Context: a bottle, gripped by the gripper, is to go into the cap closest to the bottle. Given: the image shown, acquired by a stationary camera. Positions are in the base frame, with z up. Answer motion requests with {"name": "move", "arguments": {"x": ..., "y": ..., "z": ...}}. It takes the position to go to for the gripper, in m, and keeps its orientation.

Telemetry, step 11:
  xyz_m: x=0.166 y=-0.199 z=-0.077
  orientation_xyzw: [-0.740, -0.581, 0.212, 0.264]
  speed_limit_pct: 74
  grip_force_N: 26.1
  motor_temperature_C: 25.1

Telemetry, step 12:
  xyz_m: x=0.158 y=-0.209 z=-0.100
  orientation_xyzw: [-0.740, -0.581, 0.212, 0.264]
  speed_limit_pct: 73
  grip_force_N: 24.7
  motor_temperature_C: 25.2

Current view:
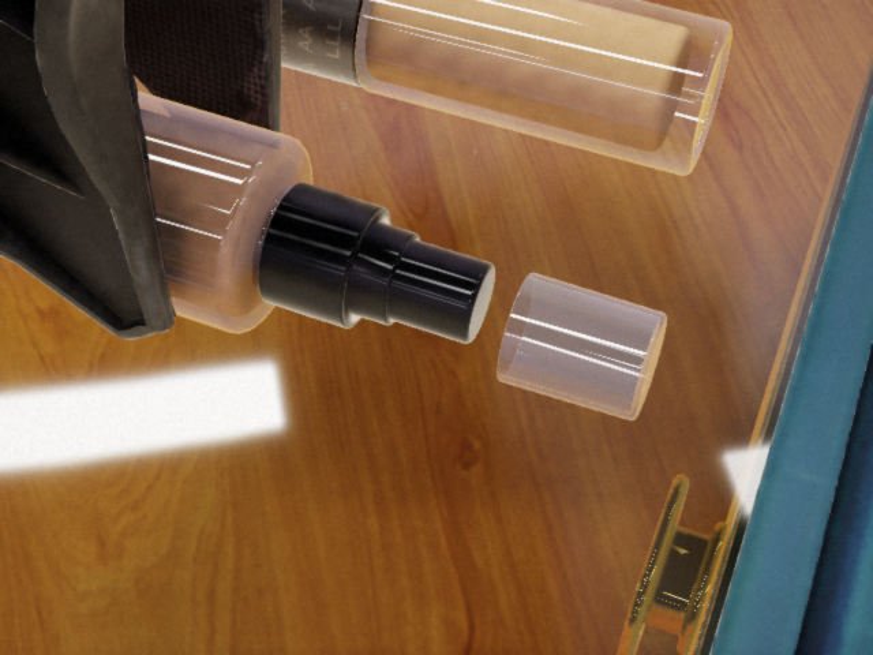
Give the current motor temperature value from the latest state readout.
25.2 C
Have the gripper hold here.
{"name": "move", "arguments": {"x": 0.158, "y": -0.209, "z": -0.100}}
